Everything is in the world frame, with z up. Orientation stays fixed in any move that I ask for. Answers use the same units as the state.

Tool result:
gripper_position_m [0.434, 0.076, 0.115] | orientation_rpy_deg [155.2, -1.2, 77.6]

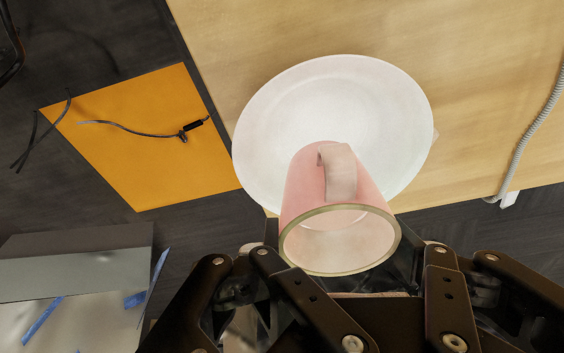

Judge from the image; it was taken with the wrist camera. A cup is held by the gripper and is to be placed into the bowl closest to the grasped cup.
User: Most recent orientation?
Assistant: [155.2, -1.2, 77.6]
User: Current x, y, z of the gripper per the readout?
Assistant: [0.434, 0.076, 0.115]
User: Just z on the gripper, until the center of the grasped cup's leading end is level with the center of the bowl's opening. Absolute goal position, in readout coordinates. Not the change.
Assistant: [0.434, 0.076, 0.093]
